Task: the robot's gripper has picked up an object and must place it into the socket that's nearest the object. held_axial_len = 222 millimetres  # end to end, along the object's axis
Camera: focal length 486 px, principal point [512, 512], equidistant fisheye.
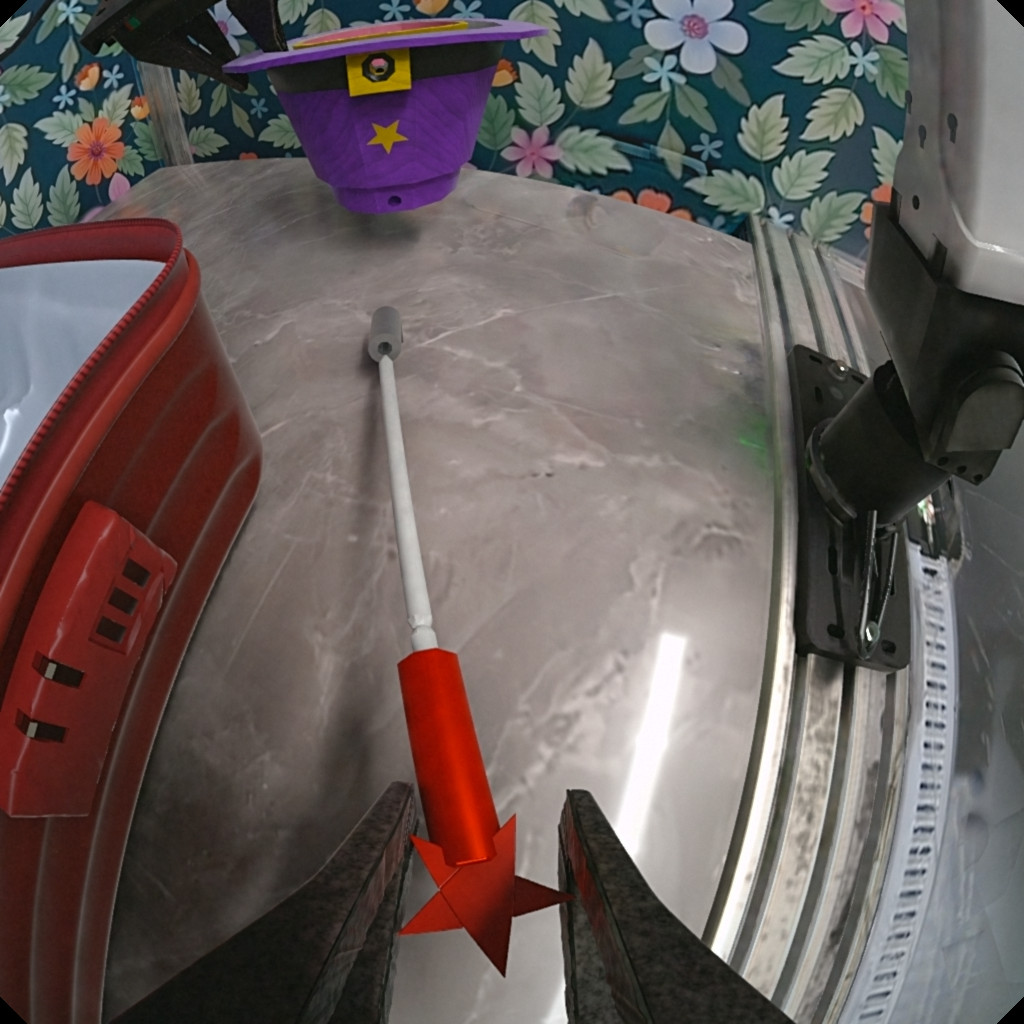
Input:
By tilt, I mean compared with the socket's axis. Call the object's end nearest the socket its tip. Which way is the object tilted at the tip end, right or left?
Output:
Left
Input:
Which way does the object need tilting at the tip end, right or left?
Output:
Right
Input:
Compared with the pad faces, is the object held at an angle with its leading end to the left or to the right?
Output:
Left
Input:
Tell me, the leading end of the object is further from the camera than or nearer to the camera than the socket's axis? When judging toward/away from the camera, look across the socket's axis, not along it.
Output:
Further
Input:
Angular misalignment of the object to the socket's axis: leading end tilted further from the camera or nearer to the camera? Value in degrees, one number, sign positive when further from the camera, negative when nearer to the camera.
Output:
-1
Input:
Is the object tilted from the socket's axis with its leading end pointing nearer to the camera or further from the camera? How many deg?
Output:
Nearer, 1°
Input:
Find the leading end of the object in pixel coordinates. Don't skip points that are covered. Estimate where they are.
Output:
[385, 356]
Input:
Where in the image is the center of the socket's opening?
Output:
[384, 348]
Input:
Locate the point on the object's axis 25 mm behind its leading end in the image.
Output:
[387, 383]
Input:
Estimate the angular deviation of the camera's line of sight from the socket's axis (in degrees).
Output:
25°
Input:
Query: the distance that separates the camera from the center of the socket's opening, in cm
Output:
22.6 cm
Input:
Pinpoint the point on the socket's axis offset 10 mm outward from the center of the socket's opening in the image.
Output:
[384, 357]
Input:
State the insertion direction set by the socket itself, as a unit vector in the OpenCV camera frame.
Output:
[-0.20, -0.69, 0.69]
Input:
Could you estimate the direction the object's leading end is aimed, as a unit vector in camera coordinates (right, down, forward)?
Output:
[-0.25, -0.70, 0.67]
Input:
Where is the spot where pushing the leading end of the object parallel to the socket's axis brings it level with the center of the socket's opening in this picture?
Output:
[385, 356]
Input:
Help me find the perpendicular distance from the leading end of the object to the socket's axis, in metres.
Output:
0.004 m
